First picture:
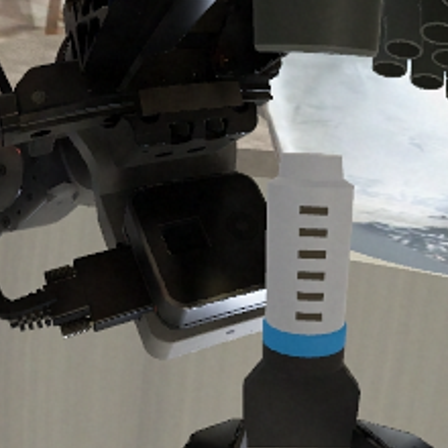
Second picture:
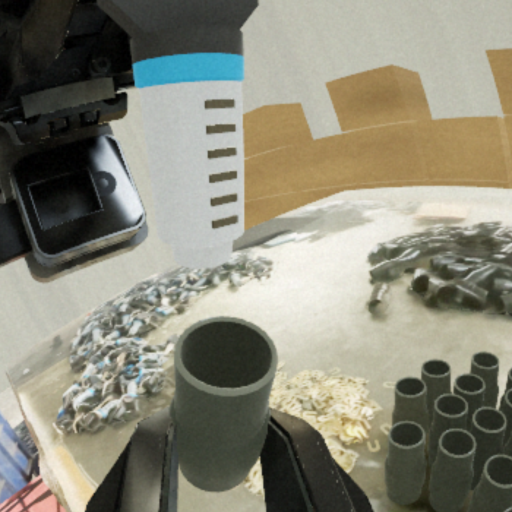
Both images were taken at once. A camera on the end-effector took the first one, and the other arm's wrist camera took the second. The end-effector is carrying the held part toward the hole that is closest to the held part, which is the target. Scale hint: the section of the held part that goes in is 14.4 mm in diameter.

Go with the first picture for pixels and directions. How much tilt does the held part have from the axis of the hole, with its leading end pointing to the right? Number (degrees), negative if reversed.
0
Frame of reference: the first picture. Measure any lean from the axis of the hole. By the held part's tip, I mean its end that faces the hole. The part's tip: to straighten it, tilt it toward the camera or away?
Toward, by 9°.
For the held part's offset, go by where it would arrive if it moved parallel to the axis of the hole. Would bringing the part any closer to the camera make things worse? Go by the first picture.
Yes
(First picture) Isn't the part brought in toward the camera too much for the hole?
Yes
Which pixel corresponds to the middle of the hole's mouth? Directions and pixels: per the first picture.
[316, 52]
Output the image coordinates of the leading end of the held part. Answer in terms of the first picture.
[311, 154]
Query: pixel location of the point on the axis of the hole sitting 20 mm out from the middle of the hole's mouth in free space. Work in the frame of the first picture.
[312, 158]
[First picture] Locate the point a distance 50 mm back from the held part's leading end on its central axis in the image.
[300, 411]
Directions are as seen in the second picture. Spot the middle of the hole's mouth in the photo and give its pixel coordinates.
[226, 349]
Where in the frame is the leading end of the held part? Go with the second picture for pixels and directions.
[202, 255]
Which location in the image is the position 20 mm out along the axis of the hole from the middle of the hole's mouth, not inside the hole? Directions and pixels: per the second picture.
[235, 266]
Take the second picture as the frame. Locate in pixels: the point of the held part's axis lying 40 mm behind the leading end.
[185, 23]
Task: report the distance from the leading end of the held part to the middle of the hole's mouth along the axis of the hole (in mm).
17.6 mm
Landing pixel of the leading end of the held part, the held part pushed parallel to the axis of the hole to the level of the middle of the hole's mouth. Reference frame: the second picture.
[200, 326]
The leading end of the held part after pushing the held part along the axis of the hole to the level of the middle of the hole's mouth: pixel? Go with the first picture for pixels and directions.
[315, 51]
